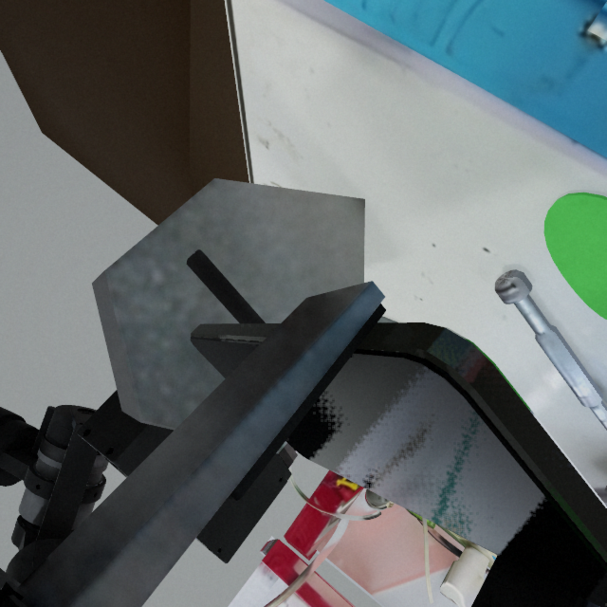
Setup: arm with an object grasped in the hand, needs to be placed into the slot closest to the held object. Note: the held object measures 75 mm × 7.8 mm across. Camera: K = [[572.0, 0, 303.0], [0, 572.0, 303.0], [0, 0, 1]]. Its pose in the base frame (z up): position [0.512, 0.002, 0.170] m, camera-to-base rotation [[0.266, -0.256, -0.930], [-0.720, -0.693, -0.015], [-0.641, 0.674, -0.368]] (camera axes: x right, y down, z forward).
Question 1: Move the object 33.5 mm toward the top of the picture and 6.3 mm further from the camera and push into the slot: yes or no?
No. Tilt the object's rear end 2 degrees toward the top of the picture, pivoting on its leading end. Then make that move, and slide it straight in.
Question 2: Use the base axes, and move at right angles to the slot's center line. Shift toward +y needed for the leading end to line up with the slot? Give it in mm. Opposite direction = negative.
18.6
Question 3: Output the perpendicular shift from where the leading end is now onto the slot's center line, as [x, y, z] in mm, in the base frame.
[4.8, 18.6, -28.1]
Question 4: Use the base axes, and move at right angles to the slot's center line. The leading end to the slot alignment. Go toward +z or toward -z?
-z
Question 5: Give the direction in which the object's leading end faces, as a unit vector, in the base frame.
[-0.96, 0.26, -0.05]
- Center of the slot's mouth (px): [247, 316]
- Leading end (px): [250, 391]
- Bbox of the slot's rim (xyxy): [186, 250, 303, 378]
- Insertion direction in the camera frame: [-0.44, 0.07, 0.90]
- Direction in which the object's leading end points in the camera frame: [-0.42, 0.03, 0.91]
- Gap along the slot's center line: 22.1 mm
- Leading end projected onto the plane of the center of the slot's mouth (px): [233, 388]
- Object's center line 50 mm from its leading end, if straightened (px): [300, 401]
